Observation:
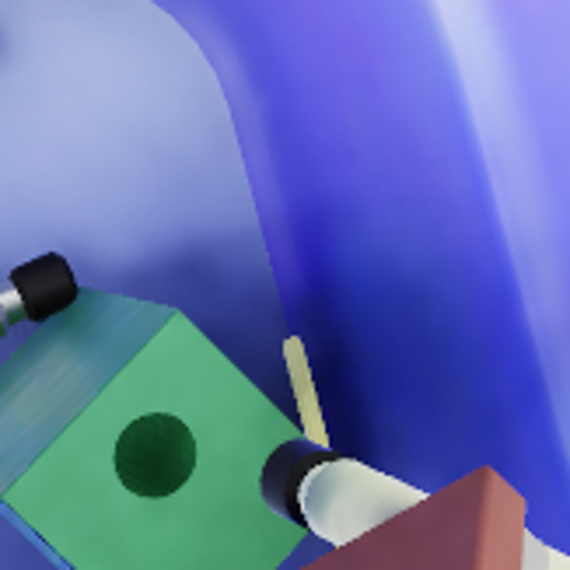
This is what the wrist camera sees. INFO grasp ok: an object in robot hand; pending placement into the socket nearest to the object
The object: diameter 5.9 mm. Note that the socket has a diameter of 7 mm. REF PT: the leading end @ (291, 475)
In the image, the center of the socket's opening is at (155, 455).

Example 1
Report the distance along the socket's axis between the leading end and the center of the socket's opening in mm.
Hard to tell from nearly end-on: probably 6 to 28 mm. A side view would settle it.
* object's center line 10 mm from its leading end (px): (352, 505)
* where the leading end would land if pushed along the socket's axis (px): (209, 441)
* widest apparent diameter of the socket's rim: 88 px
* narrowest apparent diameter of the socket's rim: 81 px
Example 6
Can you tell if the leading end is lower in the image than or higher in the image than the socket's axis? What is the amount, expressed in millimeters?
1.0 mm higher
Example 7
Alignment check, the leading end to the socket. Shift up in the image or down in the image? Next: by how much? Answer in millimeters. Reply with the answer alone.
1.0 mm down
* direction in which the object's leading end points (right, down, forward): [-0.54, 0.00, 0.84]
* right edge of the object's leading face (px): (327, 472)
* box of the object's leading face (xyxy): [255, 436, 327, 515]
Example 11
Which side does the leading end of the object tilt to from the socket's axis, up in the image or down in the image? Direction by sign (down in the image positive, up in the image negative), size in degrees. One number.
-6
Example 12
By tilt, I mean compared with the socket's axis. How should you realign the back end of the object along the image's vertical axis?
Tilt it up
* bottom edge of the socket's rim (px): (154, 498)
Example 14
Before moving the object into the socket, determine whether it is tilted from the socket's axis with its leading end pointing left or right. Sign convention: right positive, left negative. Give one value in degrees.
-10
